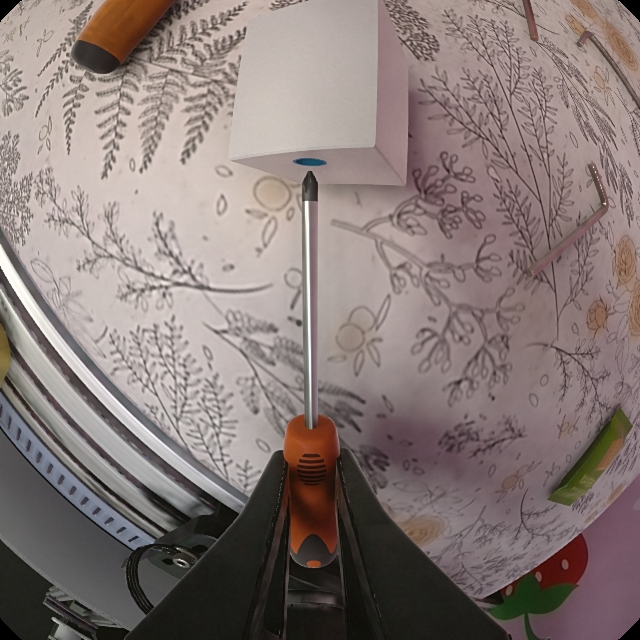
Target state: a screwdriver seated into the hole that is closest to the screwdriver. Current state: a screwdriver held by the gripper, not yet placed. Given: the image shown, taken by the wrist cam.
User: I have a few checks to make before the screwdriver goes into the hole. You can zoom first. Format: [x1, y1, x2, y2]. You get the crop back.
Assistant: [250, 140, 380, 270]
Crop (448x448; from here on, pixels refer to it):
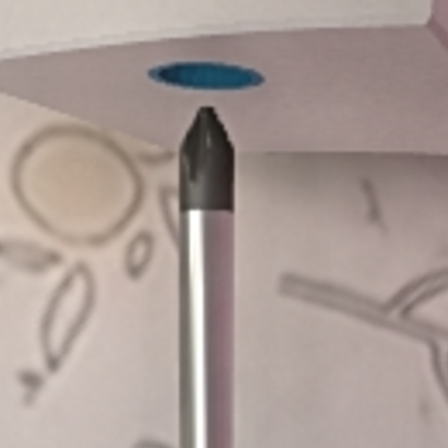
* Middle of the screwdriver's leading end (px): (206,107)
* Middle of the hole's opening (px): (205,76)
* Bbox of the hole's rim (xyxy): [157, 64, 253, 87]
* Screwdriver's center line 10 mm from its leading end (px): (206,244)
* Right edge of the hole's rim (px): (254,79)
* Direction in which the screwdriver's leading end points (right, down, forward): [0.01, -0.95, -0.30]
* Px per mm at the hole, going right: 14.9
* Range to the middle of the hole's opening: 7.3 cm
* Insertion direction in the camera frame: [0.06, -0.96, -0.27]
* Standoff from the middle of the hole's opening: 1.5 mm
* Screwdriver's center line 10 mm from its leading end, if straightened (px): (198,243)
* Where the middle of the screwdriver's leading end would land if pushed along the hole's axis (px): (208,88)
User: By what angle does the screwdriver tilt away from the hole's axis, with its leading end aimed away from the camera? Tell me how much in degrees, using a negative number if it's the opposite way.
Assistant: -2
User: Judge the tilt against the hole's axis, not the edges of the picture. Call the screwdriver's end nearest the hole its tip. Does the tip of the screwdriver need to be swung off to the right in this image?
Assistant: Yes.
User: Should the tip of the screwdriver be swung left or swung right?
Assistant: It should be swung right.
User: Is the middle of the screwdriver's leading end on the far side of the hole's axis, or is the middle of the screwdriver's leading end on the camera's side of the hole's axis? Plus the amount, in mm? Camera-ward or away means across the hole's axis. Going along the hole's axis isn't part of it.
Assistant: 3.3 mm to the far side
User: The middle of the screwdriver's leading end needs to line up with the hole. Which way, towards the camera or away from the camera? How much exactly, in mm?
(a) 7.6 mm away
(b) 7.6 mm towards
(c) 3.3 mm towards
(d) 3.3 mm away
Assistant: c
